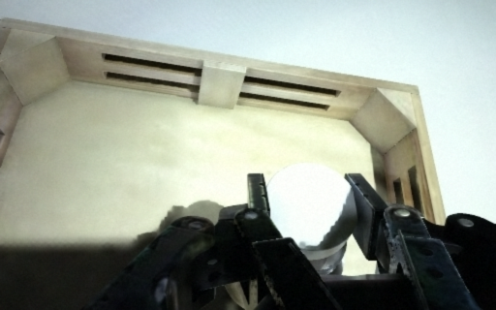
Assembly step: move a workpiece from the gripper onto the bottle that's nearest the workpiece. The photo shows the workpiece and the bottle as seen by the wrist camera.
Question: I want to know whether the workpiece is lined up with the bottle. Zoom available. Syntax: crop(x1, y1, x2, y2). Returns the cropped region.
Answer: crop(210, 110, 410, 310)
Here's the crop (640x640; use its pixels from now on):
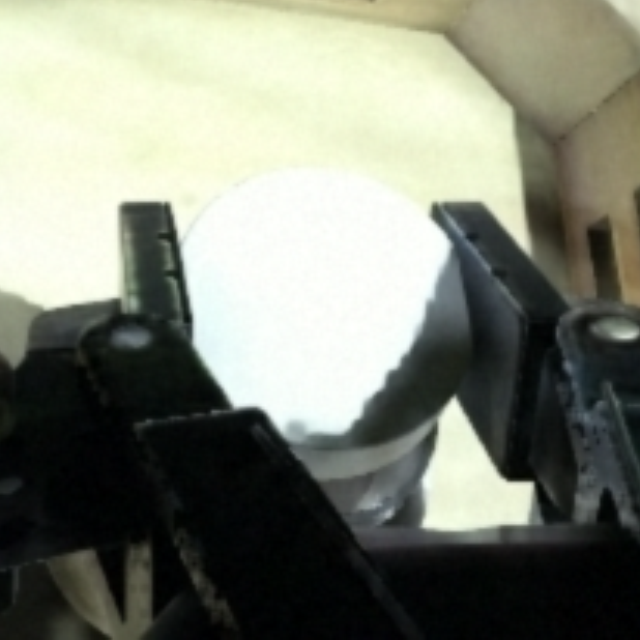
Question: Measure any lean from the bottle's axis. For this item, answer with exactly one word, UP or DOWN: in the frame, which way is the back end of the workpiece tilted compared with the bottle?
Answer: UP
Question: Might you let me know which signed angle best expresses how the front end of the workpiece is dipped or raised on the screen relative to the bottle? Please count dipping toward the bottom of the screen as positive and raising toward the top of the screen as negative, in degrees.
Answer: +5°
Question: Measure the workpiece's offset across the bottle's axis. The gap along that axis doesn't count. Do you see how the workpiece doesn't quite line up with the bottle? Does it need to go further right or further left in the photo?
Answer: It needs to go further right.
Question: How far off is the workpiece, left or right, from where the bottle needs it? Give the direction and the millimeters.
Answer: 5 mm left
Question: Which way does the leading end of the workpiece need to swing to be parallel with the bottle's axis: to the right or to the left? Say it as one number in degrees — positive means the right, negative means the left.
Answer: -10
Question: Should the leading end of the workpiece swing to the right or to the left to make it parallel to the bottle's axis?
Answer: left
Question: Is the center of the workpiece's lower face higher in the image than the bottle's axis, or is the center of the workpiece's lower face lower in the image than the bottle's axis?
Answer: higher
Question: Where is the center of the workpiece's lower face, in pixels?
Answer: [308, 332]
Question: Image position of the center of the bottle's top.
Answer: [324, 398]
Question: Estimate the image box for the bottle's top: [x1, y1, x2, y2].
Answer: [205, 279, 441, 527]
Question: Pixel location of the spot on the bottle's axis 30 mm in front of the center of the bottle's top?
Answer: [412, 334]
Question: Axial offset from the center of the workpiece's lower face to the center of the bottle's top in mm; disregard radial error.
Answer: 8 mm
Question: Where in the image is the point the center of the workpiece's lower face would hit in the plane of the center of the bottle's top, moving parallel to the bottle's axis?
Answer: [289, 349]
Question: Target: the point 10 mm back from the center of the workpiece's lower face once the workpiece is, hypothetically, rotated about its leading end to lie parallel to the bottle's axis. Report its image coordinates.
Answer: [334, 308]
